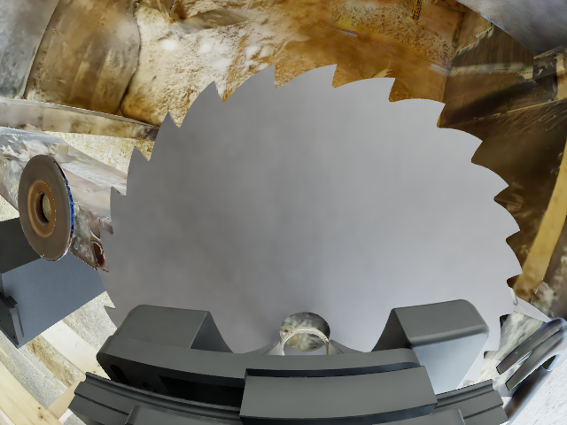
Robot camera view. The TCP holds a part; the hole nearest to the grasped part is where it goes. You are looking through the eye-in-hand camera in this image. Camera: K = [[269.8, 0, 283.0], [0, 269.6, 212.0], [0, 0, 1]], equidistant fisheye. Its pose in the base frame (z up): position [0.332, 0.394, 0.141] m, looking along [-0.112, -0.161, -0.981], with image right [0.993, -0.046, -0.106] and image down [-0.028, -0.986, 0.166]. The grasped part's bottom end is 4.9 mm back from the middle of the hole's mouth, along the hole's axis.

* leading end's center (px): [304, 348]
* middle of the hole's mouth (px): [304, 333]
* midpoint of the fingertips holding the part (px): [303, 345]
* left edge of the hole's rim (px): [279, 331]
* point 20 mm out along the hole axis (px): [303, 353]
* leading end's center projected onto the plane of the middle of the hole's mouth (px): [304, 343]
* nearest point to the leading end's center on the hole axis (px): [304, 337]
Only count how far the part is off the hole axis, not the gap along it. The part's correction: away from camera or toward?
Toward the camera.
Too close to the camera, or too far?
Too far.
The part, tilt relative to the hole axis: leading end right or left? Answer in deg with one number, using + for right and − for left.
-2
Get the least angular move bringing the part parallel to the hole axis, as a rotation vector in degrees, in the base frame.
[5, -2, 0]
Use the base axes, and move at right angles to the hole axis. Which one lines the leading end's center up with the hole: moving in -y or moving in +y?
+y
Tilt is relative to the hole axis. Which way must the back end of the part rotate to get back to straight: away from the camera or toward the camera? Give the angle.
Away from the camera, 5°
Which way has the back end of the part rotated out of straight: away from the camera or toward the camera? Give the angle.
Toward the camera, 5°
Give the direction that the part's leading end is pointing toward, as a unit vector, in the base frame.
[-0.04, -0.09, -1.00]
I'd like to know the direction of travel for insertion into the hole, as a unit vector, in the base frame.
[0.00, 0.00, -1.00]
